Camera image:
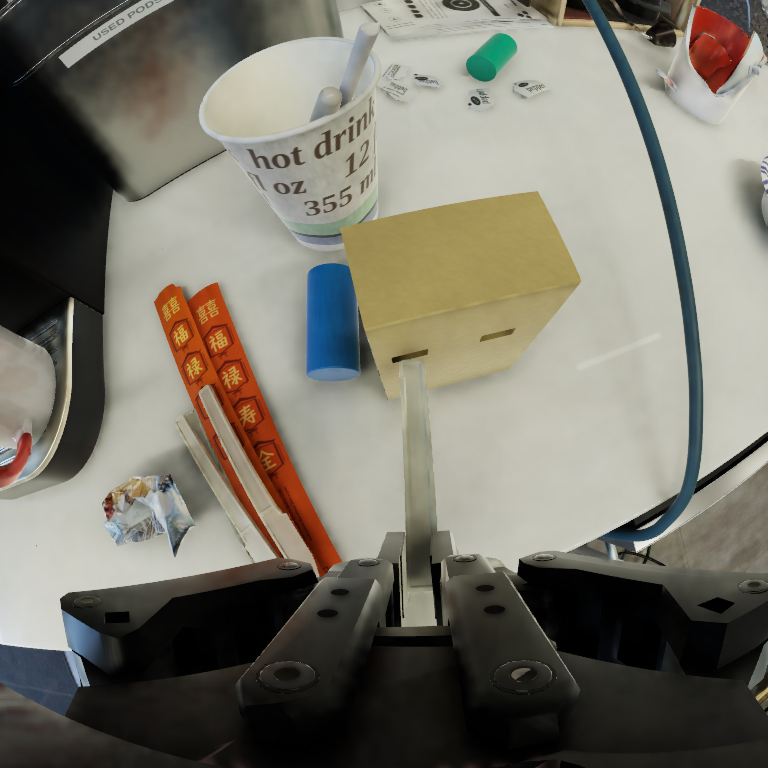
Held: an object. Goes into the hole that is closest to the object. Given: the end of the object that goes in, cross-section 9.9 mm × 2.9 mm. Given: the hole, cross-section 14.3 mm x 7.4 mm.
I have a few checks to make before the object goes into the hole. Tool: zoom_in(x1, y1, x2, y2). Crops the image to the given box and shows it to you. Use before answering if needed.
zoom_in(360, 330, 490, 460)
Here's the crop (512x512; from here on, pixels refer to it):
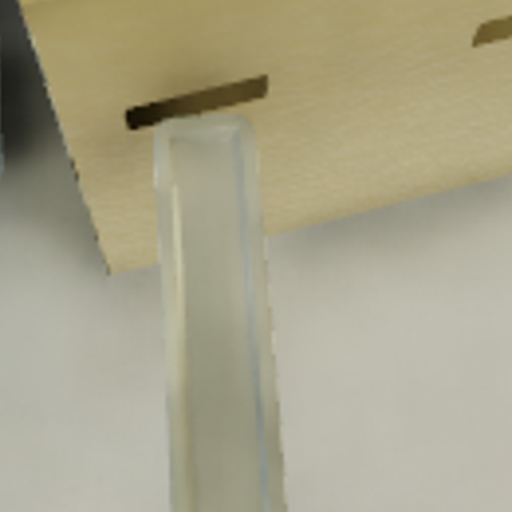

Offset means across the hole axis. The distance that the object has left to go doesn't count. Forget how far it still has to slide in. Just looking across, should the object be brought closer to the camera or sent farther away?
farther away

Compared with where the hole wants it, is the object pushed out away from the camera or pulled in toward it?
Pulled in

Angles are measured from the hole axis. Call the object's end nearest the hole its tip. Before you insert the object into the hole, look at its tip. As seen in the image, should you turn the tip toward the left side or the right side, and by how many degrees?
The left side, 11 degrees

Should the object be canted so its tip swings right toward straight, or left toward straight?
Left

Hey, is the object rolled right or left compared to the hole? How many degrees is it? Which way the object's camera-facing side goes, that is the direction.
left, 1 deg

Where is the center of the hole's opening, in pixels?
(196, 103)

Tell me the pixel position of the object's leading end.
(203, 119)

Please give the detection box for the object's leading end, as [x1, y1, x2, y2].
[151, 111, 254, 127]

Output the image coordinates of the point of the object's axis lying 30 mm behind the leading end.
(224, 441)

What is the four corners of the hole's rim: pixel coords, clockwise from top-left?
(123, 110), (269, 73), (267, 97), (127, 131)

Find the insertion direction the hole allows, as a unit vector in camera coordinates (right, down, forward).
[-0.23, -0.94, 0.24]

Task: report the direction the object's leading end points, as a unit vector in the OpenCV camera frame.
[-0.05, -0.97, 0.23]

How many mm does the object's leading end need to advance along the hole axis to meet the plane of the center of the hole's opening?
3 mm

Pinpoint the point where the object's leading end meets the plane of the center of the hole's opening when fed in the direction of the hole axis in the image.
(194, 88)
